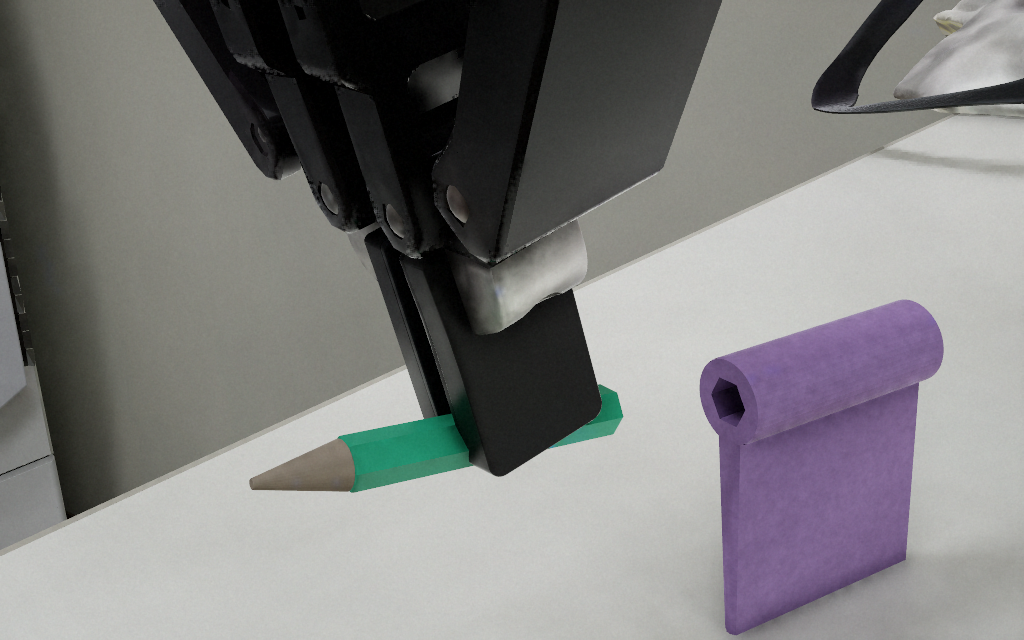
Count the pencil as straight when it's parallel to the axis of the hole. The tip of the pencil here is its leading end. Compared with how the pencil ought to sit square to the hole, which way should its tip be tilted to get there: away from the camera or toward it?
Toward it
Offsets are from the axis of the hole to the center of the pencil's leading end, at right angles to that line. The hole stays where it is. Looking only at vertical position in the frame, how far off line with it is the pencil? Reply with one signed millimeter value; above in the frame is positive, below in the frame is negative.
+5.2 mm
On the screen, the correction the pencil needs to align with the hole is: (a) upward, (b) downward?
(b) downward
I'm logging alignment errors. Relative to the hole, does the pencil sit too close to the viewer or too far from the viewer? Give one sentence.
It sits too close to the viewer.
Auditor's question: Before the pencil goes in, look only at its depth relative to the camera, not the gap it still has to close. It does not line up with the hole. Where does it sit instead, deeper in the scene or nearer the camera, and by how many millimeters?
Nearer the camera, 6.1 mm
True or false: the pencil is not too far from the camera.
True
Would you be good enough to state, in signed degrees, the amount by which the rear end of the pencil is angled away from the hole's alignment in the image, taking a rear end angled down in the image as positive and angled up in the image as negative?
-4.8°
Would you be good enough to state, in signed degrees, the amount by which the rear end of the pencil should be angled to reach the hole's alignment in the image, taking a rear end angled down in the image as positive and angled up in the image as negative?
+4.8°
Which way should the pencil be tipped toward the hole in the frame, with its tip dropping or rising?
rising
